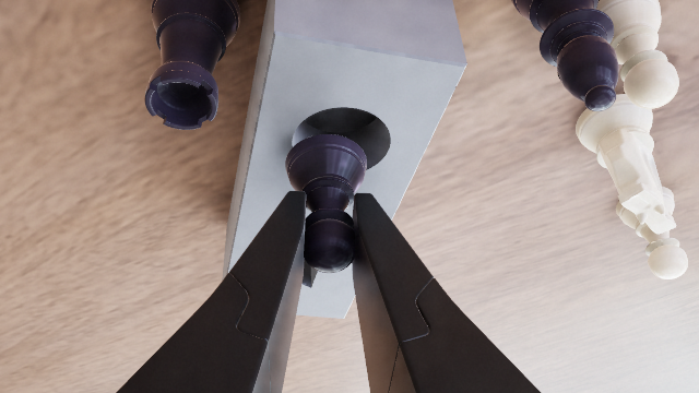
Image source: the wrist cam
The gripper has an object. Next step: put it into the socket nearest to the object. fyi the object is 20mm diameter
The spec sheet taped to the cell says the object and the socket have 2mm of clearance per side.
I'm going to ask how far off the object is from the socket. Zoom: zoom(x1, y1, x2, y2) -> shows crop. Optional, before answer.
zoom(190, 60, 460, 330)
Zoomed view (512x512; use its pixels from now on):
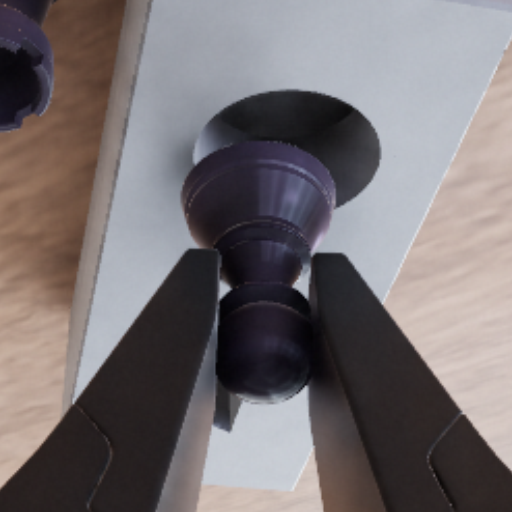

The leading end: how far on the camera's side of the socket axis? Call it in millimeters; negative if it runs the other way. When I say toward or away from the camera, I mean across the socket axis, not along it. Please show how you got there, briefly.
Leading end at [258, 197], socket at [287, 158]
Gap along the axis ≈ 3.7 mm
Pushed straight in, it lands at [257, 176]
Its miss has a component of 17.4 px further from the camera
Scale that way ≈ 5.26 px/mm
Offset = 17.4 / 5.26 = 3.3 mm
=> -3.3

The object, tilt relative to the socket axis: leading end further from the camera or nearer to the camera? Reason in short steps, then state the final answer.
If it were straight, the object would be seen about 48° from end-on
It's seen about 44° from end-on
Its tail end leans 48 - 44 = 4° nearer to the camera, so its leading end points further from the camera
=> further

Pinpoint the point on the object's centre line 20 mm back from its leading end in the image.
[263, 315]

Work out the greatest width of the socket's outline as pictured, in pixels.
187

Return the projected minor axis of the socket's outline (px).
129

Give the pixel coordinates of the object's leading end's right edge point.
[335, 194]

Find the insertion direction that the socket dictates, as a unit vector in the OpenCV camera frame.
[-0.04, -0.78, 0.63]

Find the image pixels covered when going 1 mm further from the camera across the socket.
5.3

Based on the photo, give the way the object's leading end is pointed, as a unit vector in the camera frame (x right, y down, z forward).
[-0.05, -0.73, 0.68]
